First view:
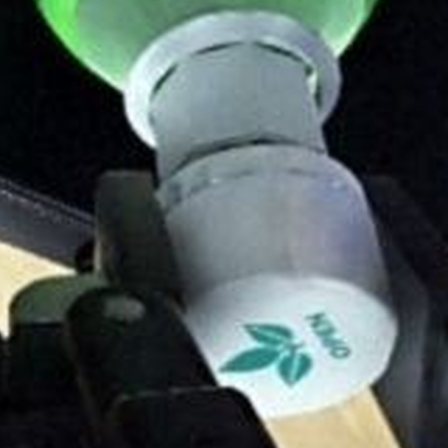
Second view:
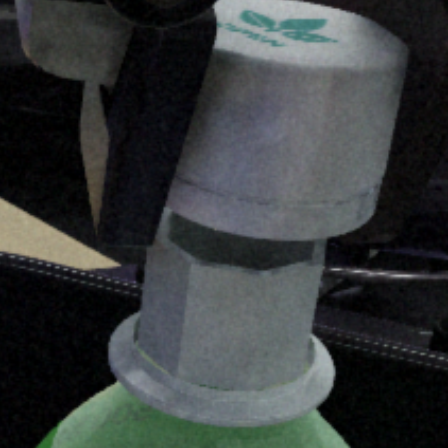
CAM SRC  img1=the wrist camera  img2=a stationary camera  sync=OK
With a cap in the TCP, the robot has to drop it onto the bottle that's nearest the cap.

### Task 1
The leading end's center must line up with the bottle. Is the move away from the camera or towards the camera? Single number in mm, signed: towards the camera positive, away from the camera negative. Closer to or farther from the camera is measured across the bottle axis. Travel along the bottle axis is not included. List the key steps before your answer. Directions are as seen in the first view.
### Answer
The first view: leading end at (252, 221), bottle at (247, 190)
The second view: leading end at (260, 188), bottle at (239, 233)
Let g be the gap along the axis, d the offset away from the first view's camera, and s the offset to the right in the first view
s ≈ -0.1 mm
In the first view it looks 4.1 mm out along the axis: 0.77 g + 0.64 d = 4.1
In the second view it looks 1.7 mm across the axis (right is positive): -0.57 d - 0.82 s = 1.7
Solving: g = 7.7 mm, d = -2.8 mm
=> -2.8
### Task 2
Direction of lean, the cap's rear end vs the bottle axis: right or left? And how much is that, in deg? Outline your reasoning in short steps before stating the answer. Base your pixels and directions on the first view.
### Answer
Leading end at (252, 221)
20 mm back along its center line: (276, 347)
If it were straight, that would be at (273, 351)
The difference has a component of 3.1 px right
At about 8.42 px/mm, that's 3.1 / 8.42 = 0.4 mm
Its rear end leans asin(0.4 / 20) = 1° that way, so its leading end points left
=> 1° right
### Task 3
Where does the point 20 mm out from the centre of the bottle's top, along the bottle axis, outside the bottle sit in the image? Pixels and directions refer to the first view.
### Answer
(267, 311)
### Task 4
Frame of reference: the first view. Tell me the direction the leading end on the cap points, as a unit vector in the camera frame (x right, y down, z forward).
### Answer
[-0.01, -0.67, 0.75]
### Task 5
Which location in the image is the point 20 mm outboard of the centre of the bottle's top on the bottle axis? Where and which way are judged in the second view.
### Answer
(261, 87)
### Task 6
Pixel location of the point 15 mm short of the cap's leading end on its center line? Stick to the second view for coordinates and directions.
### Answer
(278, 74)
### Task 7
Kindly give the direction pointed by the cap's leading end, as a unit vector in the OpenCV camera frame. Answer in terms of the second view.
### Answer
[-0.11, 0.87, 0.49]
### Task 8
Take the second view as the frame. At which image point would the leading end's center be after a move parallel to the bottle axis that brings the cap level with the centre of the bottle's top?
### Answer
(251, 242)
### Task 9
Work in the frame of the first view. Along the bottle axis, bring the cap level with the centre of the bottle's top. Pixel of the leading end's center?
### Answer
(245, 177)
